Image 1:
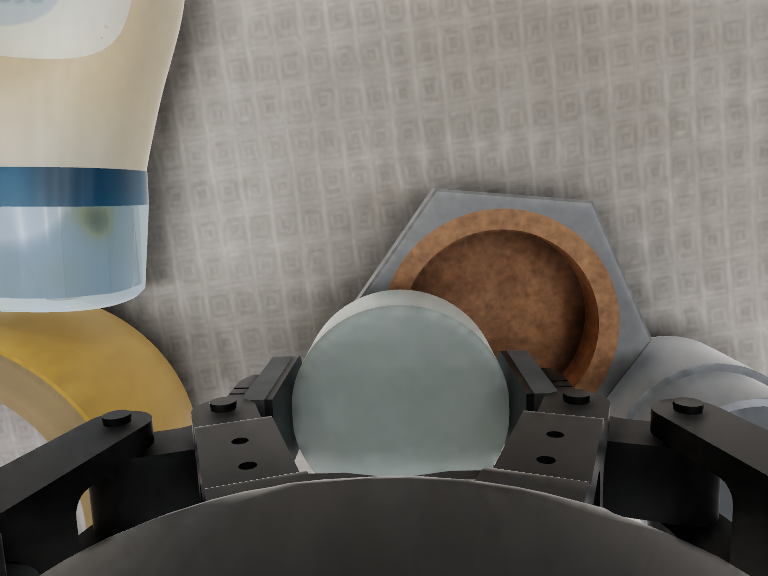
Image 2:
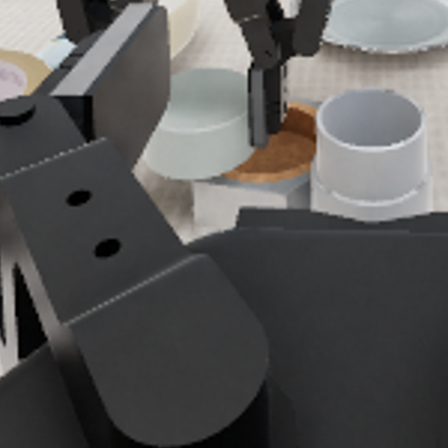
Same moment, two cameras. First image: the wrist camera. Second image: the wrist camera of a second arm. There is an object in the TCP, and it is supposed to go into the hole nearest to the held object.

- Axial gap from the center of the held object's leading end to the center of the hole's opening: 4 mm
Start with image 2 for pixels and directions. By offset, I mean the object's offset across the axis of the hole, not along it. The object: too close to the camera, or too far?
Too close
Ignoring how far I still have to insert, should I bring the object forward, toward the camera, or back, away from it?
I should bring it back.
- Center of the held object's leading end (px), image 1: [400, 384]
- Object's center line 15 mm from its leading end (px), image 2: [200, 110]
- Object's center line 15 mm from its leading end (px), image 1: [400, 403]
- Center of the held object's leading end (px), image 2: [201, 141]
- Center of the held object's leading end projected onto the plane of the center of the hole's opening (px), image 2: [202, 151]
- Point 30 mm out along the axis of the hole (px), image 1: [520, 356]
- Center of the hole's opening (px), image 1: [499, 327]
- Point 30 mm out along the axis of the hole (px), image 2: [266, 76]
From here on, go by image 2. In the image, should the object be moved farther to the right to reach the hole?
Yes
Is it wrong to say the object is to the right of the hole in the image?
Yes
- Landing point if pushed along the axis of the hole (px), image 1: [400, 379]
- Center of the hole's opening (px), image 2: [267, 137]
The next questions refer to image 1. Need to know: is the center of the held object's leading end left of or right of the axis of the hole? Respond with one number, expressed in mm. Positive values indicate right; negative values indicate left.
-30
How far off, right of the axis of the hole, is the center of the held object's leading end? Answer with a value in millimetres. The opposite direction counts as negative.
-30
